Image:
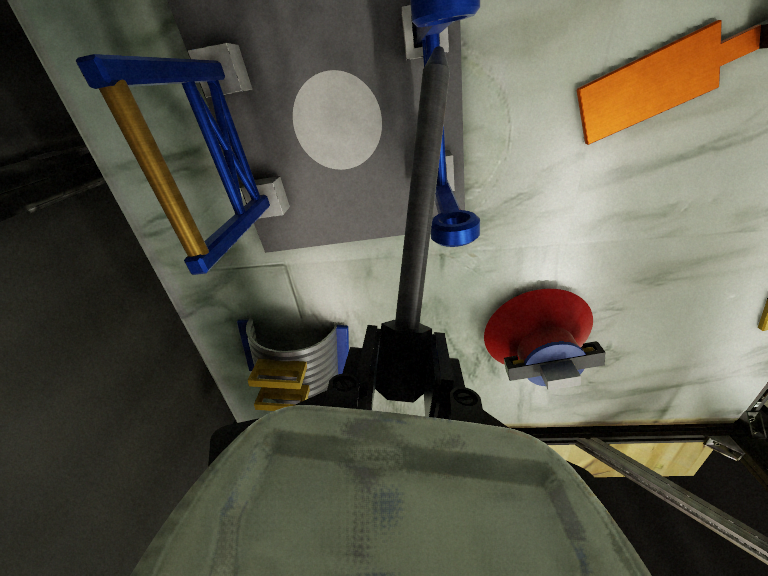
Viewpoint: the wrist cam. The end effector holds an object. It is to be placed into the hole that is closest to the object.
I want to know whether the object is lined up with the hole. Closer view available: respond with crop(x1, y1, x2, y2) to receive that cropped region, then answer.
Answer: crop(350, 0, 520, 170)
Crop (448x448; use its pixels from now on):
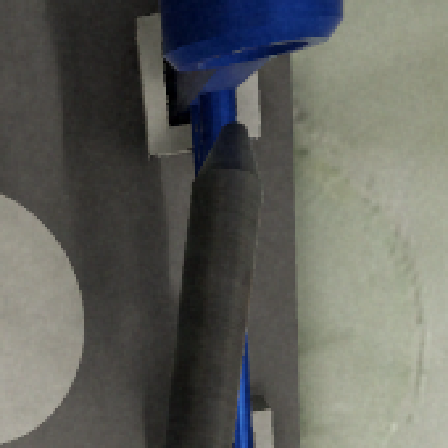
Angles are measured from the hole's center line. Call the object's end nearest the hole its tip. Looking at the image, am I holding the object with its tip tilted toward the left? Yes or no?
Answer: No
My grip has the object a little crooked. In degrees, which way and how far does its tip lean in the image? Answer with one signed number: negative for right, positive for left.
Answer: -10°
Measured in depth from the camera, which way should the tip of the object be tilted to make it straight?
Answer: Toward the camera
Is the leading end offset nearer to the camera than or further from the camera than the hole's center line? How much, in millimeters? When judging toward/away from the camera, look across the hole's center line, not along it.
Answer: Can't tell exactly from this view: somewhere between 11.0 mm nearer and 7.0 mm further. A closer look or another angle would help.
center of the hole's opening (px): (252, 54)
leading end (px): (234, 127)
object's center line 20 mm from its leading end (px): (219, 255)
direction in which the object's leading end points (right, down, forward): [0.10, -0.99, -0.14]
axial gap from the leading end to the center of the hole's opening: 9.0 mm
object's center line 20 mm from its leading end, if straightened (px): (242, 264)
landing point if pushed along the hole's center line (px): (230, 59)
